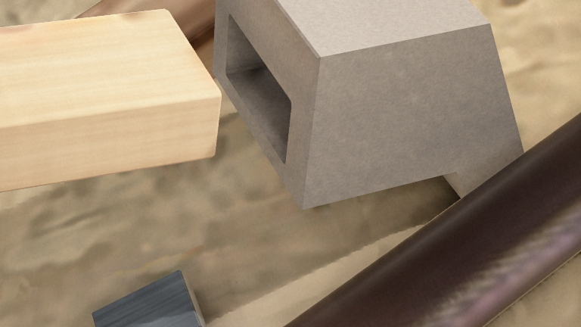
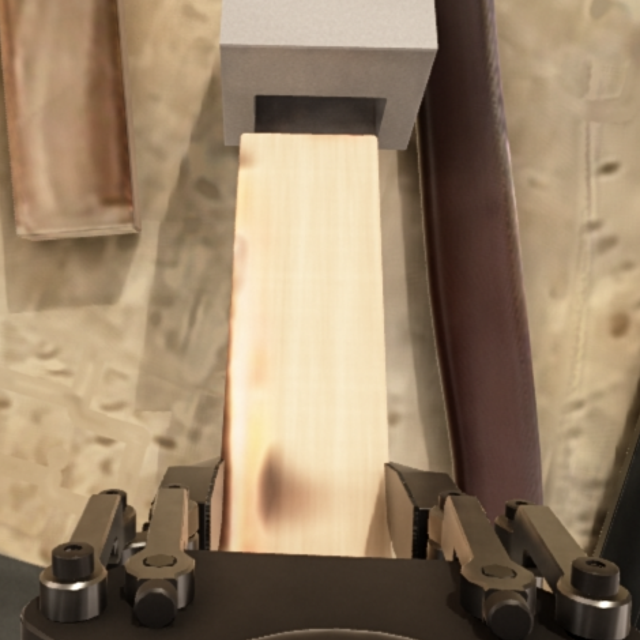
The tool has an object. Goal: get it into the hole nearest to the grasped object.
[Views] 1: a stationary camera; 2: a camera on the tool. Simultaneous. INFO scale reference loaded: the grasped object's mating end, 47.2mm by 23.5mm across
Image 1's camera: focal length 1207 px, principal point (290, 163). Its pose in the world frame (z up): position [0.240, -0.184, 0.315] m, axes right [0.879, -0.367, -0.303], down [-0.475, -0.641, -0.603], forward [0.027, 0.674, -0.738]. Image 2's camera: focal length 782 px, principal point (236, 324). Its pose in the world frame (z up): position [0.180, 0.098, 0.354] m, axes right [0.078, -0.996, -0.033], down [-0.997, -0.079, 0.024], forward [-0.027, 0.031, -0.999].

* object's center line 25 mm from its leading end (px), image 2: (306, 212)
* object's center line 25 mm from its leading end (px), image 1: (111, 91)
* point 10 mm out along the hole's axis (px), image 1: (226, 93)
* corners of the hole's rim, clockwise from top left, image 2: (253, 94), (387, 97), (377, 138), (253, 135)
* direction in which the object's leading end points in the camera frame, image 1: [0.91, -0.16, 0.39]
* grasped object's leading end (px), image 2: (307, 154)
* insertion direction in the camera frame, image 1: [0.91, -0.21, 0.36]
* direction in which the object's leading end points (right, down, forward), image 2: [0.05, -0.89, 0.45]

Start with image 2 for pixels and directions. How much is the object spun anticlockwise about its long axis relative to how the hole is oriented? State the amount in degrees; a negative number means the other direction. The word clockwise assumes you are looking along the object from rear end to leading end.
+2

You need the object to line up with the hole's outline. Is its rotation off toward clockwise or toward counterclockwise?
It's off toward counterclockwise.

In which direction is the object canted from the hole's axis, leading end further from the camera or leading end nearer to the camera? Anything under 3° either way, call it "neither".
further

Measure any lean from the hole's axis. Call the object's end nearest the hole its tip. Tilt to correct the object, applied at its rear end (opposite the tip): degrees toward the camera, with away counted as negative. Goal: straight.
-4°
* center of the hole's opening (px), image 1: (256, 87)
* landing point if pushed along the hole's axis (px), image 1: (252, 68)
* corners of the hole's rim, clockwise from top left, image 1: (229, 12), (291, 102), (285, 166), (225, 74)
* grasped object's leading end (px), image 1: (191, 80)
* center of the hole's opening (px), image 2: (317, 117)
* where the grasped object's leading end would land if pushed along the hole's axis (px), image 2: (307, 110)

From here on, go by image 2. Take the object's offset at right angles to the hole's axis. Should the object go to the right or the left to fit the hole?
It should go to the right.

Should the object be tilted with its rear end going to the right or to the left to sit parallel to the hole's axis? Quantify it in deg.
0°
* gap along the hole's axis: 19.7 mm

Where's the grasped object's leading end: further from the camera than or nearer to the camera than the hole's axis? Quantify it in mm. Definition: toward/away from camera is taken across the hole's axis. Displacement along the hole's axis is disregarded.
nearer, 4.5 mm

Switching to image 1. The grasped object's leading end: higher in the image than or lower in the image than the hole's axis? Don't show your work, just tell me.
higher

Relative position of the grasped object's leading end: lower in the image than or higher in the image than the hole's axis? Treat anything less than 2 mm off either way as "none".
higher

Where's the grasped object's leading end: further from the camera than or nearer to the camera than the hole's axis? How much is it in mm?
further, 0.5 mm
